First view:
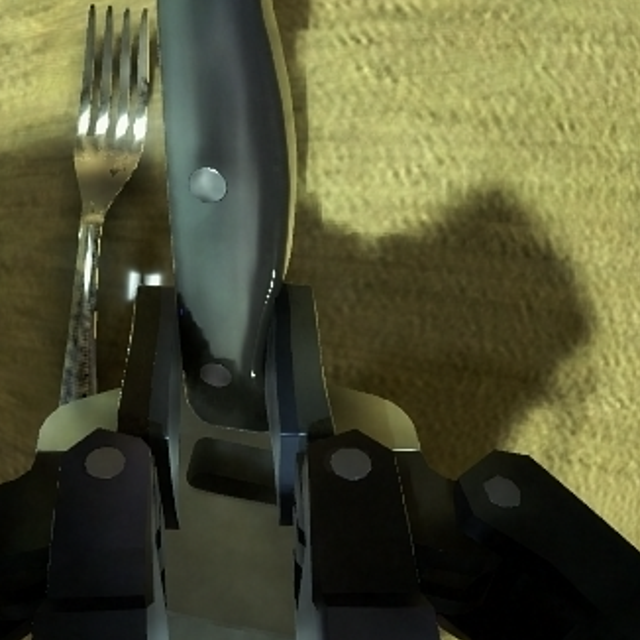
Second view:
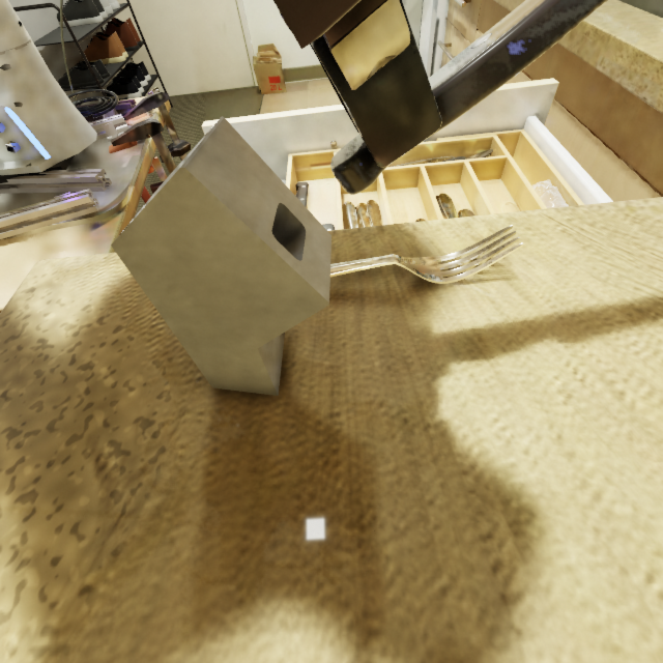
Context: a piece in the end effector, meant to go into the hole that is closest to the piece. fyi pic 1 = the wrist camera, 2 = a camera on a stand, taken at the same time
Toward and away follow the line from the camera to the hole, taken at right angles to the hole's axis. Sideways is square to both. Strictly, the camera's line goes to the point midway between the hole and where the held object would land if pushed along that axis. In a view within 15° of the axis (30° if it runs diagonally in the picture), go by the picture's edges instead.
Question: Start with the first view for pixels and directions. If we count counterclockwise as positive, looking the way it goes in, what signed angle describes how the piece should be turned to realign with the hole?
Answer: 2°
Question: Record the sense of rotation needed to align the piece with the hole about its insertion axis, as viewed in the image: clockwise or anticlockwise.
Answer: anticlockwise
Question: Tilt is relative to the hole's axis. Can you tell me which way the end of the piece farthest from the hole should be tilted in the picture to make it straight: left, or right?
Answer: Right
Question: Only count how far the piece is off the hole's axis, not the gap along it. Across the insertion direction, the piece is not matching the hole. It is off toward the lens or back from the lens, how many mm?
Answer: Toward the lens, 2.8 mm.
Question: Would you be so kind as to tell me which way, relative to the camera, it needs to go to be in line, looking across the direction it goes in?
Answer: Away from the camera
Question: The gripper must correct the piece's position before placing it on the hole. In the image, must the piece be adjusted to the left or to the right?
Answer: To the right
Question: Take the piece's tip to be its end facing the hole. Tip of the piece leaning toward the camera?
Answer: Yes
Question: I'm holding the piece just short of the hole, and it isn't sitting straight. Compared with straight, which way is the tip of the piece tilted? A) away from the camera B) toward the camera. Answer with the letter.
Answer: B
